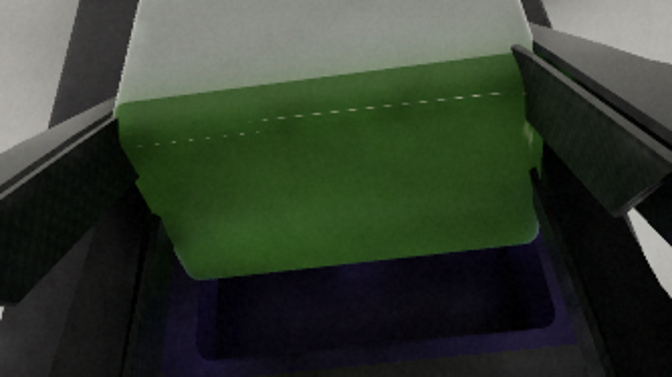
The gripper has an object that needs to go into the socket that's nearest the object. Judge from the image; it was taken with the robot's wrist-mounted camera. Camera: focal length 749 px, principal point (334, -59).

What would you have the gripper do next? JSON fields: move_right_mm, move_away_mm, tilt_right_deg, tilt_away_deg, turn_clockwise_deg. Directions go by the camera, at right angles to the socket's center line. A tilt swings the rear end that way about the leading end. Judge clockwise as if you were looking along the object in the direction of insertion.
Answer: {"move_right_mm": 1.8, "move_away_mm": -6.8, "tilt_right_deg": 7, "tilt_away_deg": -1, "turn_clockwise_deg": -2}
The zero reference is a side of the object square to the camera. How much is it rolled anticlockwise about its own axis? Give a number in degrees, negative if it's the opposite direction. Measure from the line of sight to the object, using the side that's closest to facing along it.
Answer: -8
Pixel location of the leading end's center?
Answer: (356, 188)
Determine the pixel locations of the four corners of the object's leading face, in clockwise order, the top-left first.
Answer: (205, 139), (502, 102), (540, 247), (189, 286)
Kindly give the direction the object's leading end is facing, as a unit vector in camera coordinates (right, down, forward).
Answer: [0.15, 0.76, 0.64]
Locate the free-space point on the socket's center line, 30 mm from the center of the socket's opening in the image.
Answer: (368, 144)
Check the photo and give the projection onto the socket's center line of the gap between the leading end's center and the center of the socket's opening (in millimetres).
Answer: 7.6
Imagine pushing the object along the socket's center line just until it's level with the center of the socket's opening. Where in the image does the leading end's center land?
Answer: (357, 212)
